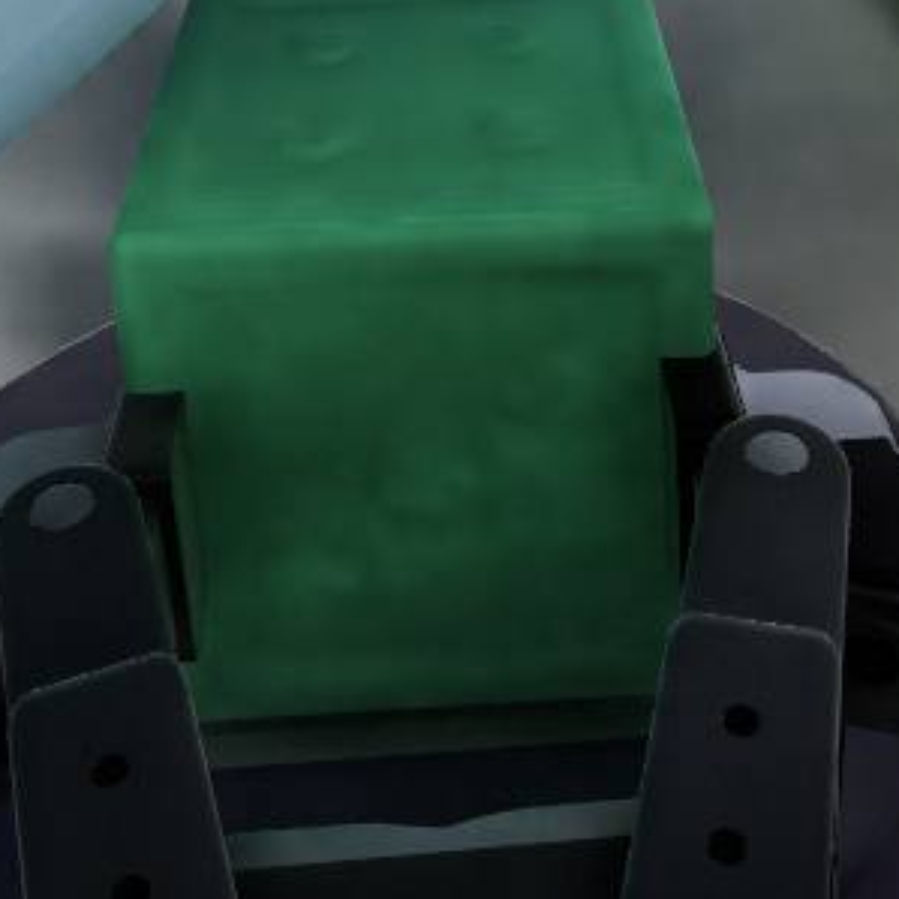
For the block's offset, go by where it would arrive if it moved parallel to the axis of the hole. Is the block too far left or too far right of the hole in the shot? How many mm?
Right, 5.4 mm
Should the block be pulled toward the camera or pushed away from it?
pushed
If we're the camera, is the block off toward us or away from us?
toward us
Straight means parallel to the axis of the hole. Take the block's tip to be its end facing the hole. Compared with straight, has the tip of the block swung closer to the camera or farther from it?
farther
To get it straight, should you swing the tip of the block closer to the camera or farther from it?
closer
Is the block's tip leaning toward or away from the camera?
It's leaning away from the camera.
